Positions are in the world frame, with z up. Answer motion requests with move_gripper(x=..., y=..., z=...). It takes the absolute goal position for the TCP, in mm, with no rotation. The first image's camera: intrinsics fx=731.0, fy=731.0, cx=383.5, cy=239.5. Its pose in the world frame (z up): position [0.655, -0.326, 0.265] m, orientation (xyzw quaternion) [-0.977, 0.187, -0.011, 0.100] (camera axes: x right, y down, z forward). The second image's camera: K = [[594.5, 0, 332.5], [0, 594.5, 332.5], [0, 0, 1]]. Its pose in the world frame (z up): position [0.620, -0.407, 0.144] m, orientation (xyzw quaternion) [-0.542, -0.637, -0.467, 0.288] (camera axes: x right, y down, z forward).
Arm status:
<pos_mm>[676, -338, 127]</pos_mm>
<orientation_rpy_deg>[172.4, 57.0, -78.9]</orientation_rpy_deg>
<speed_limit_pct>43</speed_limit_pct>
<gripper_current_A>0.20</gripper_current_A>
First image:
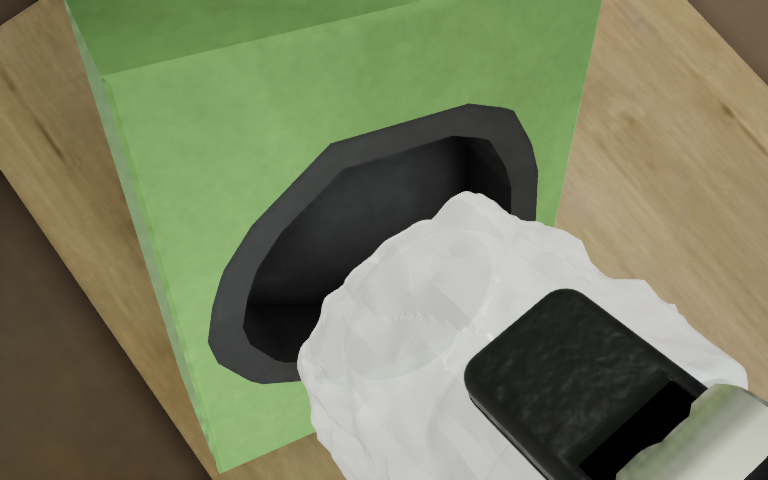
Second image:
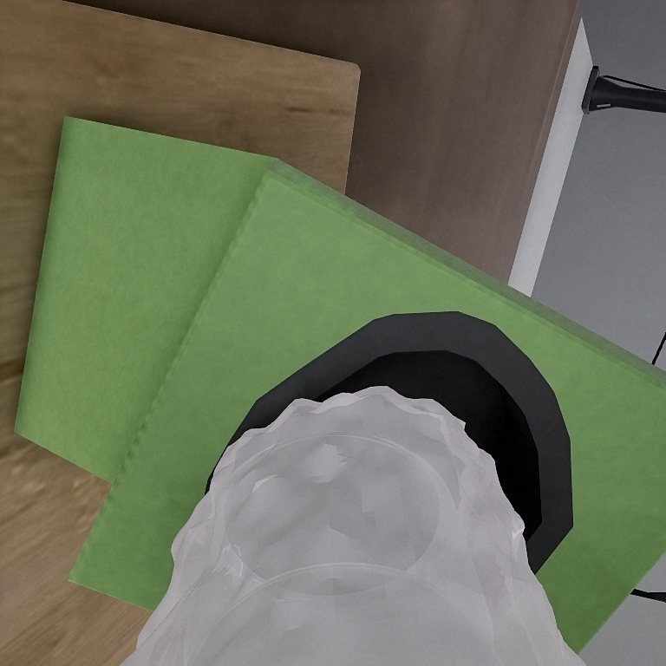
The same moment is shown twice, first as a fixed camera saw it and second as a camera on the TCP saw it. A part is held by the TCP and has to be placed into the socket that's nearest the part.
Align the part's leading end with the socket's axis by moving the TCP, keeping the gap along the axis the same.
move_gripper(x=675, y=-333, z=136)
